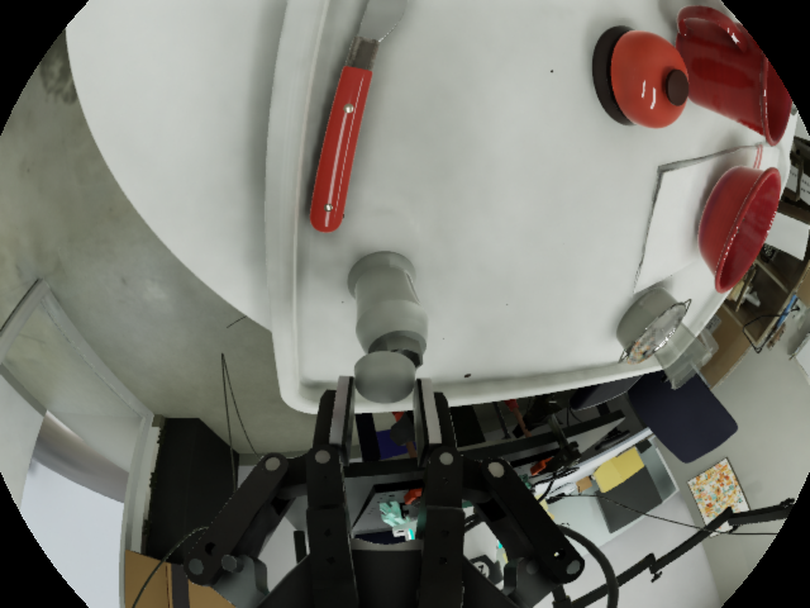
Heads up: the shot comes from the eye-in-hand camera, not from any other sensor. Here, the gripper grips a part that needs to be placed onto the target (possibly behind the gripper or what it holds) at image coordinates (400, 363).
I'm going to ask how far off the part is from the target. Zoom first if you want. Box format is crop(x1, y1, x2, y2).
crop(280, 270, 440, 430)
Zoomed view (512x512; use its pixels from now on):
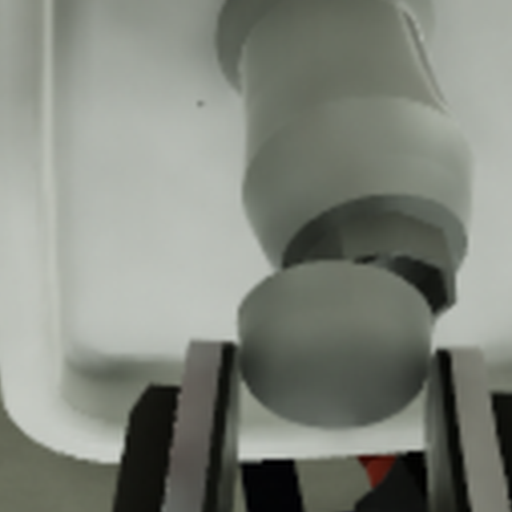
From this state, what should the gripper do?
Swing the part's rear end 8° right and 6° to the far side, pivoting on its leading end. Shift the part 8.3 mm right. Then push it straight on.
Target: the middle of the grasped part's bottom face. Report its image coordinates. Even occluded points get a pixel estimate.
(335,329)
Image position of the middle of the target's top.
(384,300)
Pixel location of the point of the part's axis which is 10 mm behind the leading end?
(334,382)
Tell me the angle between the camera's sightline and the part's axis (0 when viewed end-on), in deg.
50
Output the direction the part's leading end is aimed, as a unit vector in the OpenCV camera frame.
[-0.04, -0.60, 0.80]
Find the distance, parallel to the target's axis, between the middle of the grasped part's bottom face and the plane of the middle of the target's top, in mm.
3.2 mm
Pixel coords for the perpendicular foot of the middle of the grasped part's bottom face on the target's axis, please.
(388,316)
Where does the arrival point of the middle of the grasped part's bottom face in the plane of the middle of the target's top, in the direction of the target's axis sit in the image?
(332,313)
